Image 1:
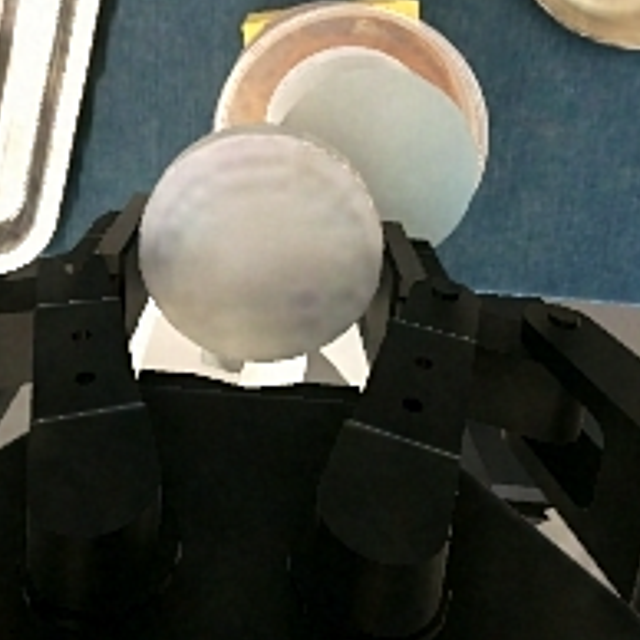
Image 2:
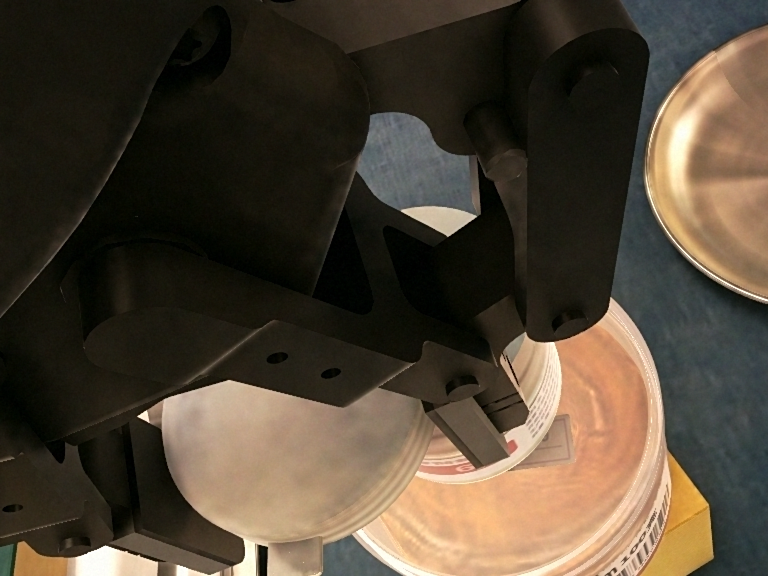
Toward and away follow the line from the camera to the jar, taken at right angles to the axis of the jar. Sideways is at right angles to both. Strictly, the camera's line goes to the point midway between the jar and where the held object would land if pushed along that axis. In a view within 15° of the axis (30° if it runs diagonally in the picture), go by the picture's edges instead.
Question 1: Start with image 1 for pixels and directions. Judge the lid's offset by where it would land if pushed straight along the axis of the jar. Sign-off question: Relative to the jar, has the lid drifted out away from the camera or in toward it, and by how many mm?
Out away from the camera, 7 mm
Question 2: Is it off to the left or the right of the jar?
left
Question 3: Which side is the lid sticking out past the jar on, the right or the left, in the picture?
left
